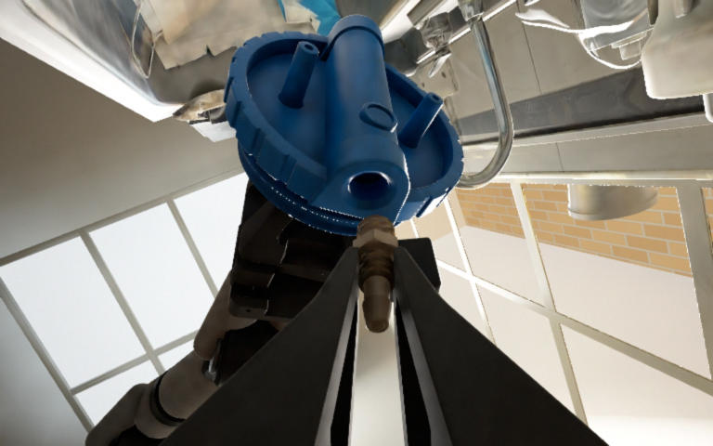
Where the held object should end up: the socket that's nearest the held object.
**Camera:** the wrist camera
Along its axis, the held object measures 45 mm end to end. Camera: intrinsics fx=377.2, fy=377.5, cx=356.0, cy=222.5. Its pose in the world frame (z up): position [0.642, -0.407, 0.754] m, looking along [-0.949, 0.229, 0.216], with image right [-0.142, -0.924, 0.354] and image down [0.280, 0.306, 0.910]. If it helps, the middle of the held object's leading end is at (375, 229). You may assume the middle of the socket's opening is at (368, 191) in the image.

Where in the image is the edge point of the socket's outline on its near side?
(366, 172)
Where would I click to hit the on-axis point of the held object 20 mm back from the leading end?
(376, 265)
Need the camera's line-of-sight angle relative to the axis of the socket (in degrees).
46 degrees
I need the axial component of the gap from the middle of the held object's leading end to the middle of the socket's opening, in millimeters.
6.3 mm
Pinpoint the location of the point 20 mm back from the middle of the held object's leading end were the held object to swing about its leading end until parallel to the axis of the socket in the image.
(380, 278)
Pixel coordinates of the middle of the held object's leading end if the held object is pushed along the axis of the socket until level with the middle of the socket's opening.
(374, 216)
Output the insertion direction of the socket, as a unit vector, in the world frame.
[-0.81, -0.05, -0.58]
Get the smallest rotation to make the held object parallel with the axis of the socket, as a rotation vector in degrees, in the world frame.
[-1, -18, 3]
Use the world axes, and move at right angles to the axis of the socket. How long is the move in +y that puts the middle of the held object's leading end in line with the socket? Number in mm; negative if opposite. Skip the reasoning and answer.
-2.6
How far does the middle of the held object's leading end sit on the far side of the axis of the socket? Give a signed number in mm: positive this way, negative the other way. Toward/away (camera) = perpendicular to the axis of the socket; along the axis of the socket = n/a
13.3
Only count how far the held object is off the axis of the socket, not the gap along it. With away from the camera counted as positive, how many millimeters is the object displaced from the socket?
13.3 mm
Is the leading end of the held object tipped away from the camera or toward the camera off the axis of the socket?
away
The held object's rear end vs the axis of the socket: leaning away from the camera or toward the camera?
toward
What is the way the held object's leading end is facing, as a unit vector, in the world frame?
[-0.96, 0.00, -0.30]
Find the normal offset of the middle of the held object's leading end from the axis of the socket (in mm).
13.4 mm
